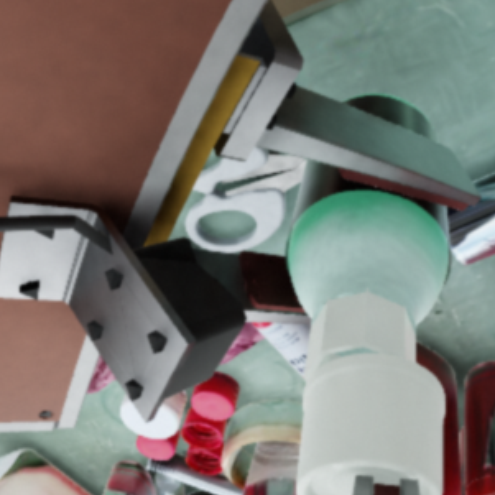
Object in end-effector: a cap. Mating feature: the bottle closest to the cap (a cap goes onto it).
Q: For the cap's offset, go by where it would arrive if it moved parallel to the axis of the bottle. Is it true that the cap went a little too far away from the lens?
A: No
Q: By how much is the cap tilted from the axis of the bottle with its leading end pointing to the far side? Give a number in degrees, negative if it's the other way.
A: -3.4
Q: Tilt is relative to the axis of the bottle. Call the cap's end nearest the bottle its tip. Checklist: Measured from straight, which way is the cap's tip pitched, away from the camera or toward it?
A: The tip is pitched 3.4° toward the camera.
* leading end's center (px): (374, 395)
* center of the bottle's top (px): (360, 382)
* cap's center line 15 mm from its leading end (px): (371, 453)
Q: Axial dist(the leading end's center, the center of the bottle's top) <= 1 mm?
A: no
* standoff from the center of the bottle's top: 5.3 mm
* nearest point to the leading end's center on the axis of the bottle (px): (358, 400)
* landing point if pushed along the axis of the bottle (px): (375, 377)
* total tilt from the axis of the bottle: 3.5°
